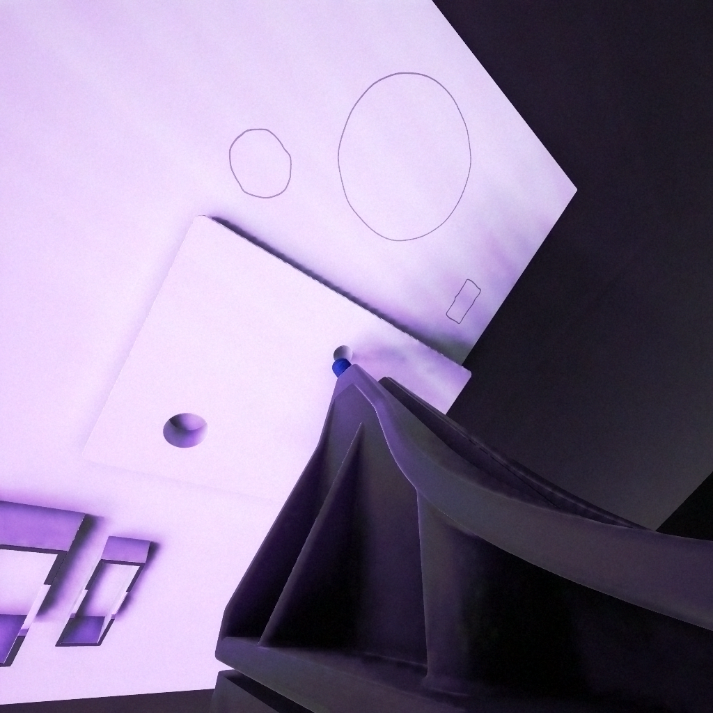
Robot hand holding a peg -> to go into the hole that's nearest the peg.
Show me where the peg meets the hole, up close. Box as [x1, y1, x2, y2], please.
[280, 300, 380, 400]
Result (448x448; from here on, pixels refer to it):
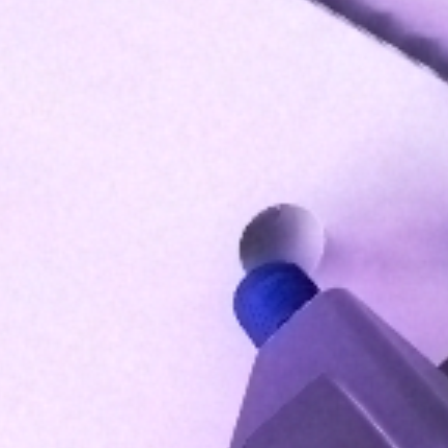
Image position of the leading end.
[271, 297]
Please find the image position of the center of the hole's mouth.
[282, 246]
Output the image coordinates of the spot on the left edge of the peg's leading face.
[230, 303]
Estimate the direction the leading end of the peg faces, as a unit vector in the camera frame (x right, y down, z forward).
[-0.35, -0.37, 0.86]
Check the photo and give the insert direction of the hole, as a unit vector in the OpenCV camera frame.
[-0.34, -0.36, 0.87]
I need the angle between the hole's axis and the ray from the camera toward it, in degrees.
28°
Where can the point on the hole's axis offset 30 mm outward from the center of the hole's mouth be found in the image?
[389, 373]
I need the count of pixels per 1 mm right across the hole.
9.4
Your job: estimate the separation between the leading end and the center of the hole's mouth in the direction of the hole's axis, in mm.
11 mm
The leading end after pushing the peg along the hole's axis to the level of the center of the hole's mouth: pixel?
[238, 254]
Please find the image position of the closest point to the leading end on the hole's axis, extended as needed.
[317, 288]
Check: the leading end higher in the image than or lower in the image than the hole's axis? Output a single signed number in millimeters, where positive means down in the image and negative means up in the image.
0
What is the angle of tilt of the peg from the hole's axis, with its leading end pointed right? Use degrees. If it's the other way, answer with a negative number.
-1
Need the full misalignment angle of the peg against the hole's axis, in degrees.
1°
